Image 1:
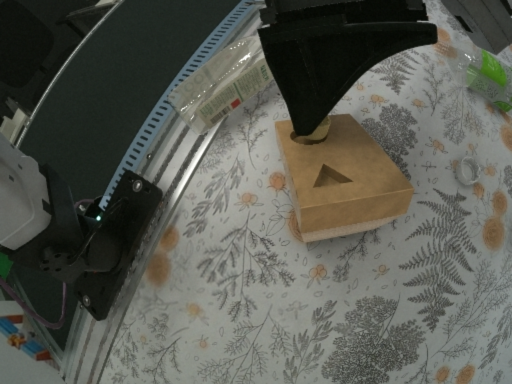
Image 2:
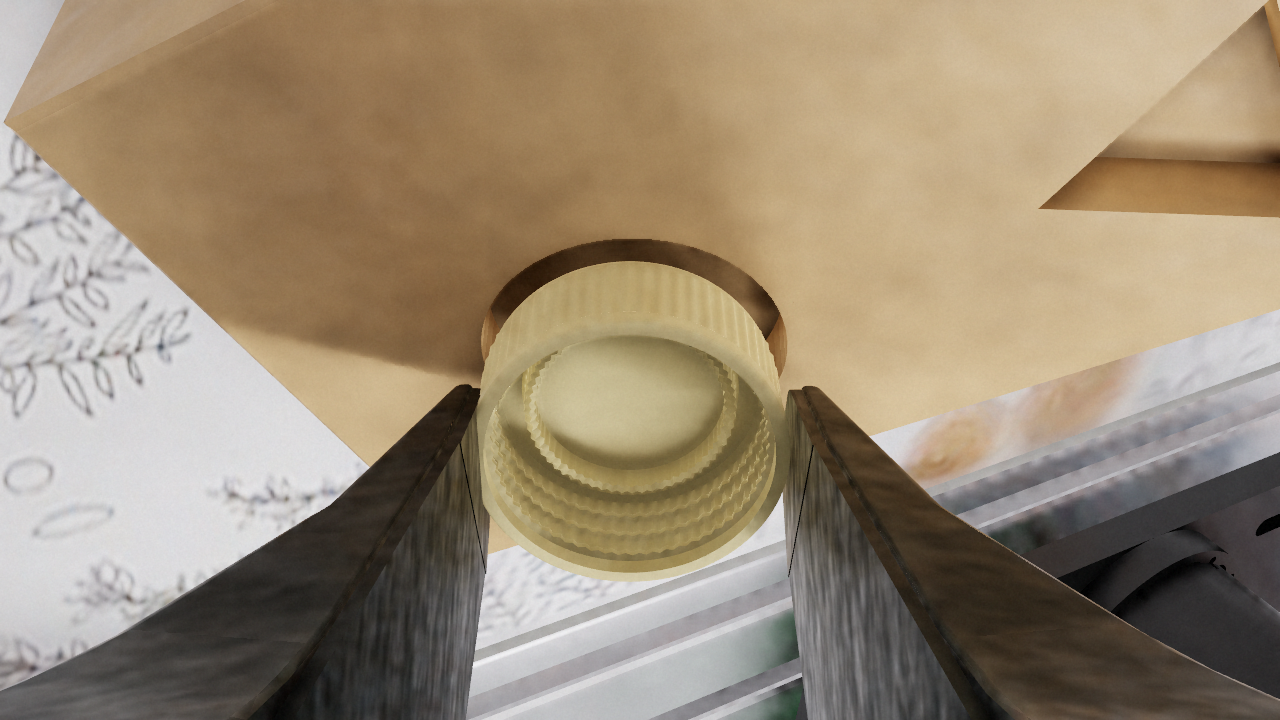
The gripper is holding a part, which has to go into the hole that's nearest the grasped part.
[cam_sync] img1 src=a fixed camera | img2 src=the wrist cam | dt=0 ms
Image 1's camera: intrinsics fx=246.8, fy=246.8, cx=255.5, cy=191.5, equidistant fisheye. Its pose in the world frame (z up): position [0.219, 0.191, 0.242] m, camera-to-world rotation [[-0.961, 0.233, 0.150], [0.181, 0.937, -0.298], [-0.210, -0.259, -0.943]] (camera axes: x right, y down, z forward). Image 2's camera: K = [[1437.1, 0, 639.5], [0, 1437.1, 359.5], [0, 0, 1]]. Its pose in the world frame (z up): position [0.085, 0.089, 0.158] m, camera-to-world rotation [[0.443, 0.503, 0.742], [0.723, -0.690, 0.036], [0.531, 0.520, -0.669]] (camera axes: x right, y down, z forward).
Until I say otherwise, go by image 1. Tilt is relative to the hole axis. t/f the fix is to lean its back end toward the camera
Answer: false
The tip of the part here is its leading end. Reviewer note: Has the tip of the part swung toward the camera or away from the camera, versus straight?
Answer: The tip has swung 4.8° away from the camera.
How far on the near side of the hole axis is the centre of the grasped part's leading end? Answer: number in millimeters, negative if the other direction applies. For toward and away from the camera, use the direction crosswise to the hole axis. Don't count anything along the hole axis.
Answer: -0.3
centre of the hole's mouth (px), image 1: (308, 135)
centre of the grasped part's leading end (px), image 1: (309, 130)
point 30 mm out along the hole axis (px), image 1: (307, 101)
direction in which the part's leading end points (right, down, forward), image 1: [-0.10, 0.67, 0.73]
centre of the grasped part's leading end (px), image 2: (630, 382)
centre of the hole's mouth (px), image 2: (634, 351)
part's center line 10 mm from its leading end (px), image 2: (629, 438)
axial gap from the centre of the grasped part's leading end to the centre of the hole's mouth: 4.5 mm
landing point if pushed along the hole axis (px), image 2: (631, 350)
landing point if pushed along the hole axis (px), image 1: (309, 135)
